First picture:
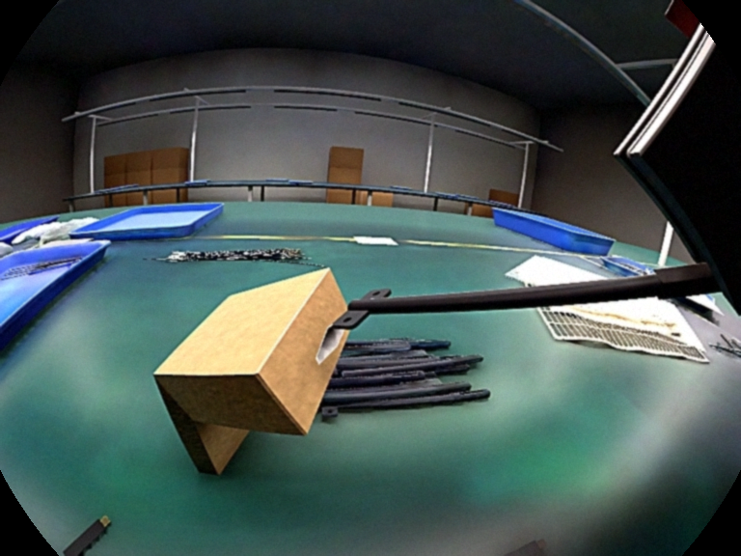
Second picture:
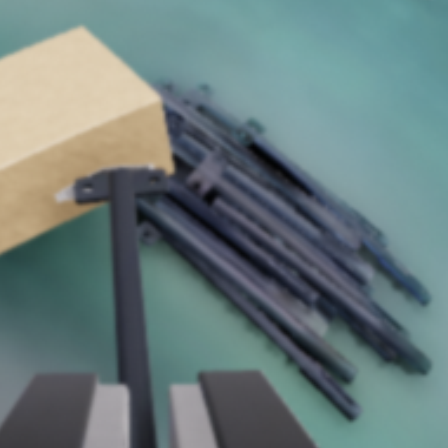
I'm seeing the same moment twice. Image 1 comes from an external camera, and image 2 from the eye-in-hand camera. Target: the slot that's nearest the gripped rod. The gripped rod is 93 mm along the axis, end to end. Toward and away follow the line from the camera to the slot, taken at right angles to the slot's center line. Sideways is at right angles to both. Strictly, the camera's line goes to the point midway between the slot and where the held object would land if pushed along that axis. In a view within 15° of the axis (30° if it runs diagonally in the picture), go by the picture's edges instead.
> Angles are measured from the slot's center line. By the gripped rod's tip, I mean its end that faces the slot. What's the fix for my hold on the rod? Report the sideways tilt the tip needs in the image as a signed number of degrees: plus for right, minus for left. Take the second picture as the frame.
-18.8°
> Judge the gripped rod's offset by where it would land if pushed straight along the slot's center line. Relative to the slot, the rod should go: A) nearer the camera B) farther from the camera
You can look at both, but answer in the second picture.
B
